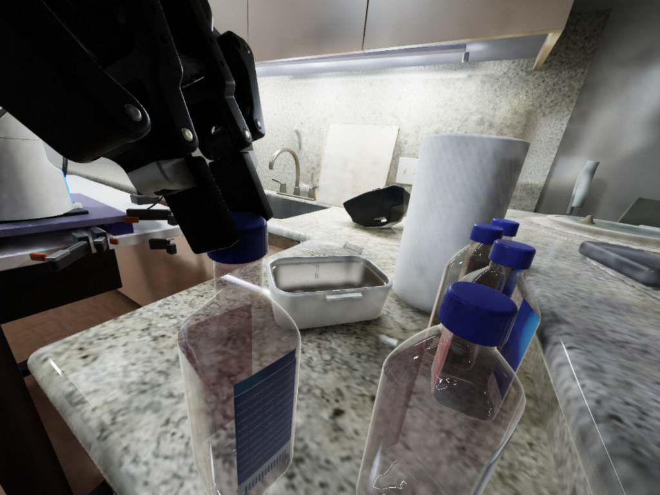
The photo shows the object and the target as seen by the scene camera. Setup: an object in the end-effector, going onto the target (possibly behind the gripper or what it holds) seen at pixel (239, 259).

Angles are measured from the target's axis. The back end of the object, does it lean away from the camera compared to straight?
No

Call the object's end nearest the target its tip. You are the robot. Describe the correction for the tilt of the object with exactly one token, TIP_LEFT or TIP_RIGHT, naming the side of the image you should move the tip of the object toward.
TIP_LEFT

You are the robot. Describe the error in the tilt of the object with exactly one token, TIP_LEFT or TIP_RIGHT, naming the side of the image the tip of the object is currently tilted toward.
TIP_RIGHT
